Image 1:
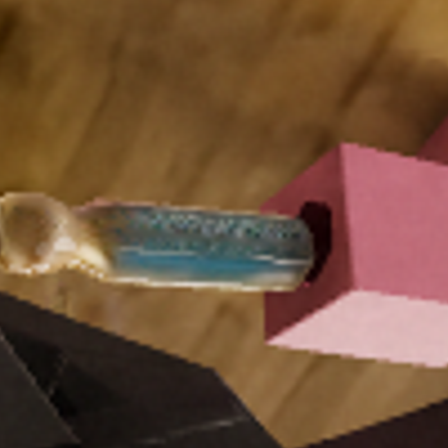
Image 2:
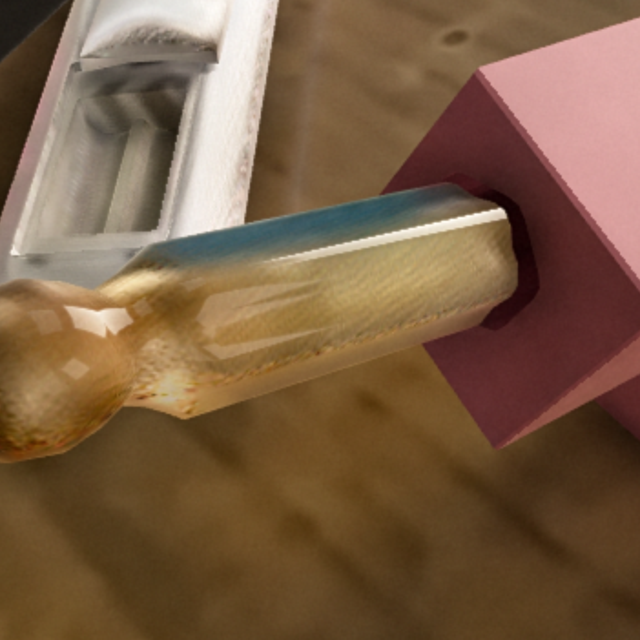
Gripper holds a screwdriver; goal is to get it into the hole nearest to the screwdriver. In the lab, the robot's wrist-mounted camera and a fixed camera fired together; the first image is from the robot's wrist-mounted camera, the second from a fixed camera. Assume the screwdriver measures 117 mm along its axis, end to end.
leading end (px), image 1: x=300, y=253
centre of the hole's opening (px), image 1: x=308, y=242
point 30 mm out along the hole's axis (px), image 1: x=151, y=211
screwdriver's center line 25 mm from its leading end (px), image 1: x=174, y=245
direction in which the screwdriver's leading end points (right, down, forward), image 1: [0.85, 0.20, 0.49]
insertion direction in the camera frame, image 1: [0.88, 0.28, 0.38]
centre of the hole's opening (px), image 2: x=474, y=252
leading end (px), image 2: x=478, y=250
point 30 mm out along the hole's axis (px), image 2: x=231, y=353
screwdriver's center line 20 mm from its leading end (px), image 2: x=330, y=289
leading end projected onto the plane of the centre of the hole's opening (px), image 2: x=489, y=245
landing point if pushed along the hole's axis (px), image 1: x=307, y=254
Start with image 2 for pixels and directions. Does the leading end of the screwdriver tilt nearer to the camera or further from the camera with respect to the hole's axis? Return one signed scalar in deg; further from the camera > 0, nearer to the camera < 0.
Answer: 7
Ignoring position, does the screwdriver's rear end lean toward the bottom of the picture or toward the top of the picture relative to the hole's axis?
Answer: up
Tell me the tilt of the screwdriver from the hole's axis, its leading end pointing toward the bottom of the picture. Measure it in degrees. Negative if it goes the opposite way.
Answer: 5
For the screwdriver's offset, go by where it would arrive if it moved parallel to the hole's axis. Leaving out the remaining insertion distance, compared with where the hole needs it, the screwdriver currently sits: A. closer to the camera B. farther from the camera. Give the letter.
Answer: A
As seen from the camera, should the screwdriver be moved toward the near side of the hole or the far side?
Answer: far
